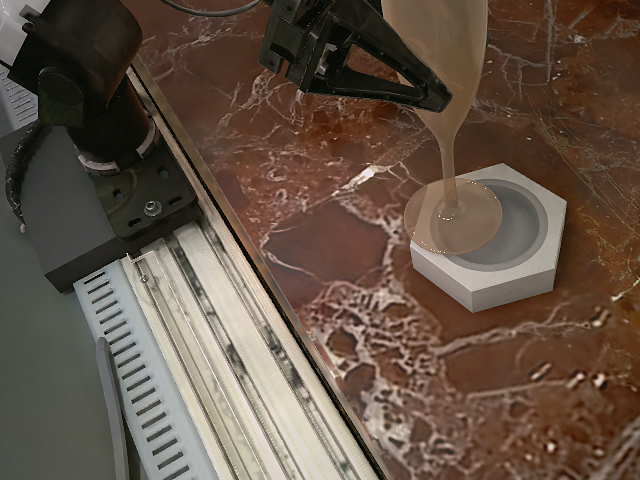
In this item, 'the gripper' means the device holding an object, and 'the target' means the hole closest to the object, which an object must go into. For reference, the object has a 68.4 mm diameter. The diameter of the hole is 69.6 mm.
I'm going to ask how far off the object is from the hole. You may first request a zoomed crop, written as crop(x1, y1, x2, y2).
crop(260, 0, 620, 360)
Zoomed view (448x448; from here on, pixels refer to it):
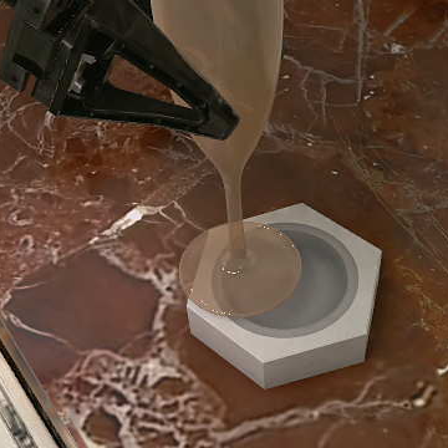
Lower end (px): [239, 269]
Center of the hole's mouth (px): [283, 277]
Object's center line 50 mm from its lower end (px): [234, 210]
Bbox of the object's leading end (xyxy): [179, 223, 301, 318]
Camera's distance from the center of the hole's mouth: 53.6 cm
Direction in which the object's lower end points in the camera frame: [0.19, 0.60, 0.78]
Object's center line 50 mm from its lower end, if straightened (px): [234, 211]
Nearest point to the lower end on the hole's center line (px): [283, 271]
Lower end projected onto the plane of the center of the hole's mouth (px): [240, 275]
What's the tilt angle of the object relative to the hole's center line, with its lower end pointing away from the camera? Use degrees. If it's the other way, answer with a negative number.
-1
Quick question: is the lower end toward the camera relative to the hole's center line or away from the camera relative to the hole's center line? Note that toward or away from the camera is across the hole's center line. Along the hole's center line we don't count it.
Away
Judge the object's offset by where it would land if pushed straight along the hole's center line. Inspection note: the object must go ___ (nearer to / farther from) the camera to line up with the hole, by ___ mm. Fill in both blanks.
Nearer to, 3.7 mm
